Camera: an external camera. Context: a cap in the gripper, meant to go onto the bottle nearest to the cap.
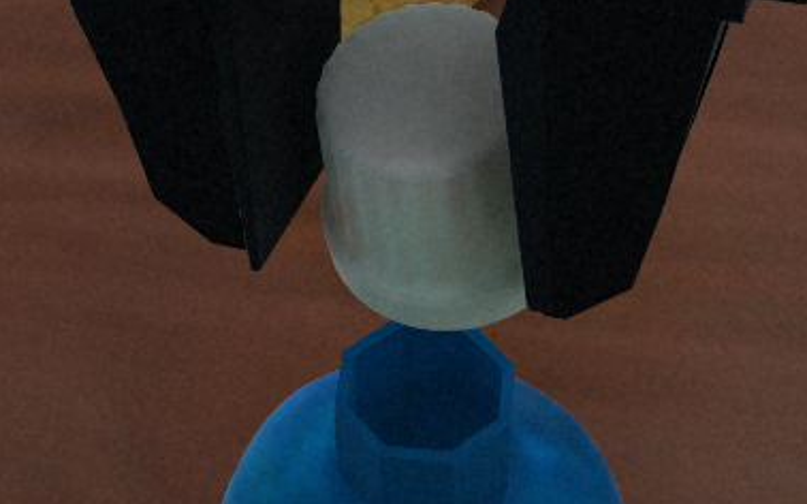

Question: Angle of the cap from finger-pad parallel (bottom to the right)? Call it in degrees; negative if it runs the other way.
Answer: 0
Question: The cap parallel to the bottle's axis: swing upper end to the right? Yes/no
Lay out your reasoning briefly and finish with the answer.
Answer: Bottom at [453, 225]
20 mm back along its center line: [429, 108]
If it were straight, that would be at [456, 81]
The difference has a component of 26.3 px to the left
At about 10.74 px/mm, that's 26.3 / 10.74 = 2.4 mm
Its upper end leans asin(2.4 / 20) = 7° that way, so its bottom points to the right
Final answer: Yes
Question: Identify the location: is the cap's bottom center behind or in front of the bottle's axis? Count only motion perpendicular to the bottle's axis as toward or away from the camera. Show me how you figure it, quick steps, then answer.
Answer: Bottom at [453, 225], bottle at [425, 386]
Gap along the axis ≈ 20.1 mm
Pushed straight on, it lands at [451, 346]
Its miss has a component of 40.5 px away from the viewer
Scale that way ≈ 7.22 px/mm
Offset = 40.5 / 7.22 = 5.6 mm
Final answer: Behind
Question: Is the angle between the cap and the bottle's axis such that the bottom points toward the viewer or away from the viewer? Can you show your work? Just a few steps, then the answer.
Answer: Bottom at [453, 225]
20 mm back along its center line: [429, 108]
If it were straight, that would be at [456, 81]
The difference has a component of 23.3 px toward the viewer
At about 7.35 px/mm, that's 23.3 / 7.35 = 3.2 mm
Its upper end leans asin(3.2 / 20) = 9° that way, so its bottom points away from the viewer
Final answer: Away
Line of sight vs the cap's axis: 34°
